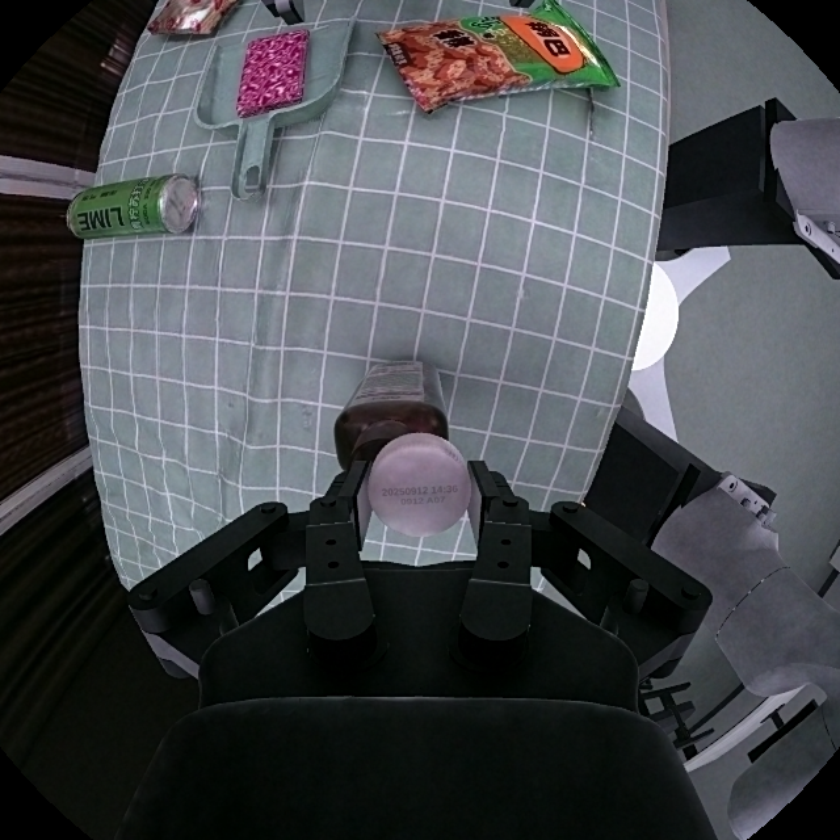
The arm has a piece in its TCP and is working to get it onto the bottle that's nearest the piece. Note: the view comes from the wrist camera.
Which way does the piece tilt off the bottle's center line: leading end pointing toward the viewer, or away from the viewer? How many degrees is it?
away, 6 degrees

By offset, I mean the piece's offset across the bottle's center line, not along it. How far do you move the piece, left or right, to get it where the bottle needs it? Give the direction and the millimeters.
15 mm left

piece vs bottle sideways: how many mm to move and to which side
15 mm, left

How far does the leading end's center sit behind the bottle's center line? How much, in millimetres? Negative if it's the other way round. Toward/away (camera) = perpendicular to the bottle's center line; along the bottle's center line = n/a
-3

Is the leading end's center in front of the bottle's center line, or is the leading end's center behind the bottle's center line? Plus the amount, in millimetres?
in front, 3 mm

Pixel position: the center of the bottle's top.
[384, 473]

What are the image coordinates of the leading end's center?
[419, 479]

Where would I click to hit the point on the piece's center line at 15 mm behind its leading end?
[419, 494]

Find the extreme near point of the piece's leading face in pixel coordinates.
[425, 432]

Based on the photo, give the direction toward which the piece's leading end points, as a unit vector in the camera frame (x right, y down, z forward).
[0.00, -0.24, 0.97]

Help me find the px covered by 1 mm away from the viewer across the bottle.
2.0

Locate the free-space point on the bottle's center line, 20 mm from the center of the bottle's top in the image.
[380, 497]

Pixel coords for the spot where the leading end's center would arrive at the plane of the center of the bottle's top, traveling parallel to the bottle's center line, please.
[419, 471]
